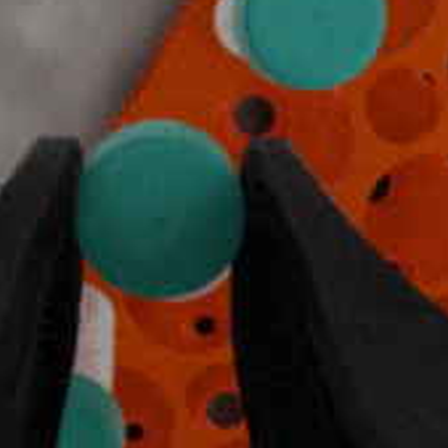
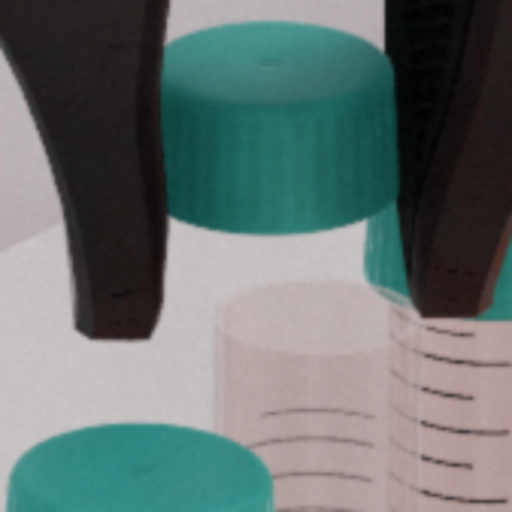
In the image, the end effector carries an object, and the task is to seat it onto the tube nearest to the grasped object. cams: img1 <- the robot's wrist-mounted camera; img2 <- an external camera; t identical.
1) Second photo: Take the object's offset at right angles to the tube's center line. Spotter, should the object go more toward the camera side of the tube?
Yes
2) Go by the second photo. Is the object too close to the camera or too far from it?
Too far
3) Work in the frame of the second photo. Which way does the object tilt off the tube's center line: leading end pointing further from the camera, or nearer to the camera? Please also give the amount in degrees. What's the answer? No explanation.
further, 2°
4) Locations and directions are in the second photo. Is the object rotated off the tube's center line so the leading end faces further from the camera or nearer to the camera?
further
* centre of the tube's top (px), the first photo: [178, 244]
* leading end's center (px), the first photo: [158, 200]
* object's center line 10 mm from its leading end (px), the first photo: [159, 219]
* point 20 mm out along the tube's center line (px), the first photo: [186, 283]
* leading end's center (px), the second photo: [269, 185]
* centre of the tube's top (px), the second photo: [317, 315]
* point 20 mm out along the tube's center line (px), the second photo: [321, 81]
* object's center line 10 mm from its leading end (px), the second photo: [270, 70]
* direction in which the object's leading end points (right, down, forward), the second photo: [0.00, 0.92, 0.38]
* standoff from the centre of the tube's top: 8 mm
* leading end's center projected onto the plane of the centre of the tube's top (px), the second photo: [268, 281]
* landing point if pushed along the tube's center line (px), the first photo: [156, 189]
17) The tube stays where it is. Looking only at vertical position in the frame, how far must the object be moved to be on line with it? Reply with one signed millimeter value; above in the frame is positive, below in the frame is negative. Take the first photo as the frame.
-8 mm
